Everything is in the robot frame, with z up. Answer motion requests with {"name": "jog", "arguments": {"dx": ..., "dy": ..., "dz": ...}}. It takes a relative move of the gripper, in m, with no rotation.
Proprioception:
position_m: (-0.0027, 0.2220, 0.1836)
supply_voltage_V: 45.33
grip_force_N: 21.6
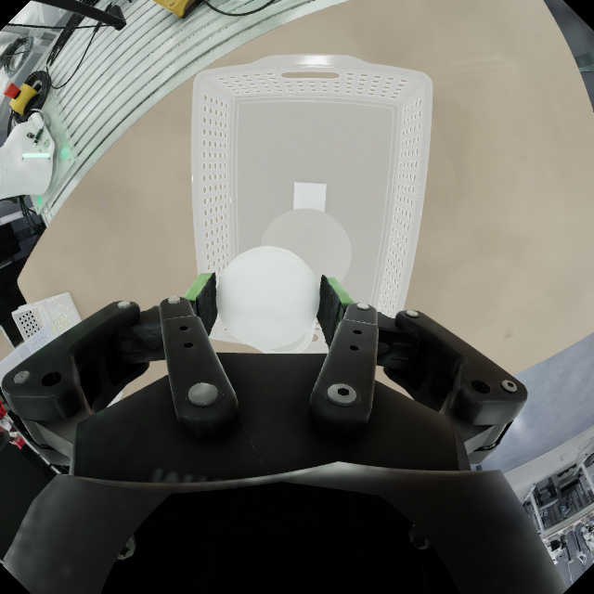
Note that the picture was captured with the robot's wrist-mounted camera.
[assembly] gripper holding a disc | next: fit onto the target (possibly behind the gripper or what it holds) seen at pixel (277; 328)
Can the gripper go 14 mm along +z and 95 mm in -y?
{"name": "jog", "arguments": {"dx": 0.0000, "dy": -0.0950, "dz": 0.0140}}
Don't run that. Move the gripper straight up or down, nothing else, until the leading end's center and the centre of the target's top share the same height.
{"name": "jog", "arguments": {"dx": 0.0000, "dy": 0.0000, "dz": -0.0098}}
